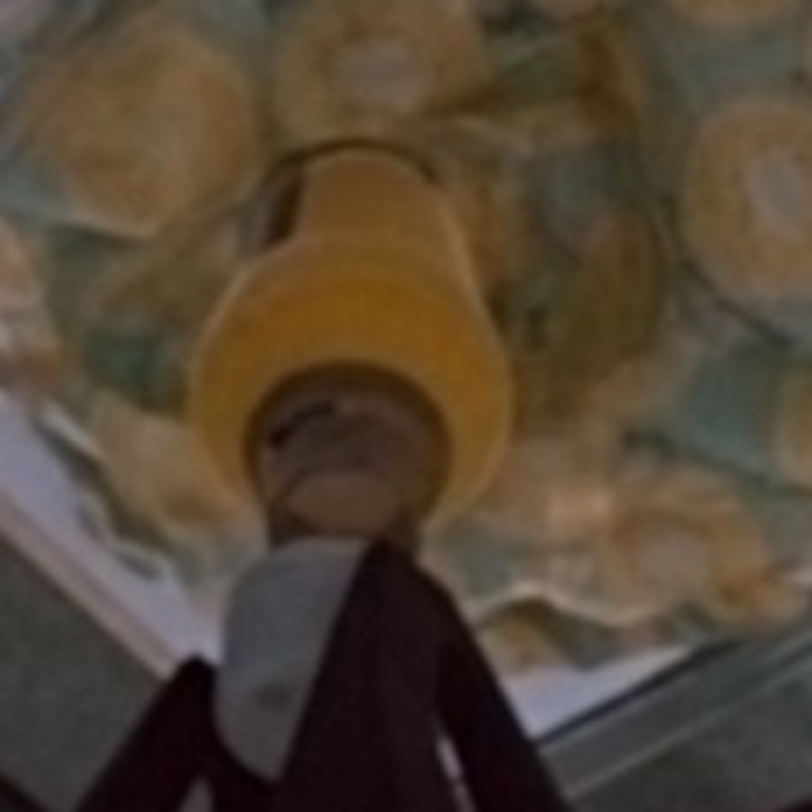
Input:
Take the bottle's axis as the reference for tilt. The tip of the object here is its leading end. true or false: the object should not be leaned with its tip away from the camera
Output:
false
